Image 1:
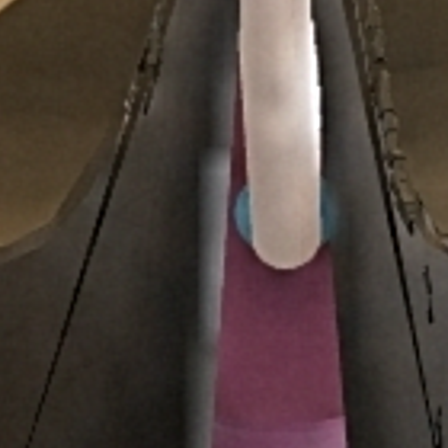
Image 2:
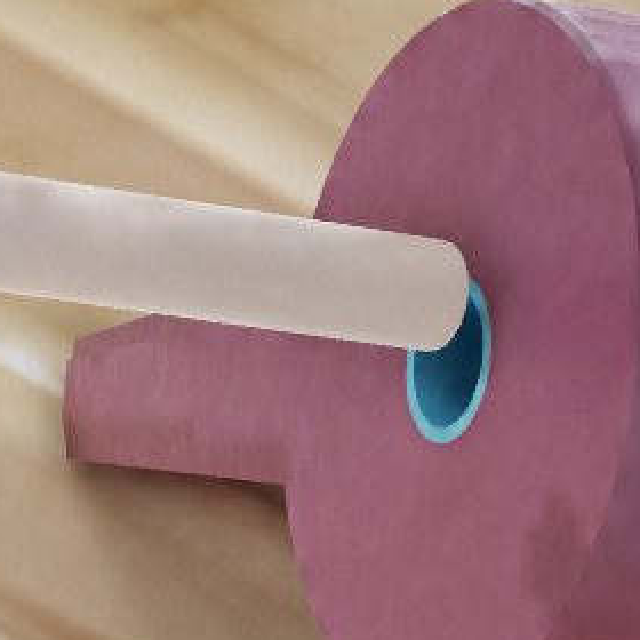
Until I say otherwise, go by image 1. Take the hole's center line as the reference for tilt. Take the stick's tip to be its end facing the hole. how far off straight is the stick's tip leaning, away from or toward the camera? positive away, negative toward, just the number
+2°
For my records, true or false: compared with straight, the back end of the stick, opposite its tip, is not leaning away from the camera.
True
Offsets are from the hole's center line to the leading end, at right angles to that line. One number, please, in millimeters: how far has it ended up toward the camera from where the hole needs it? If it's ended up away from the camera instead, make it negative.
+5 mm
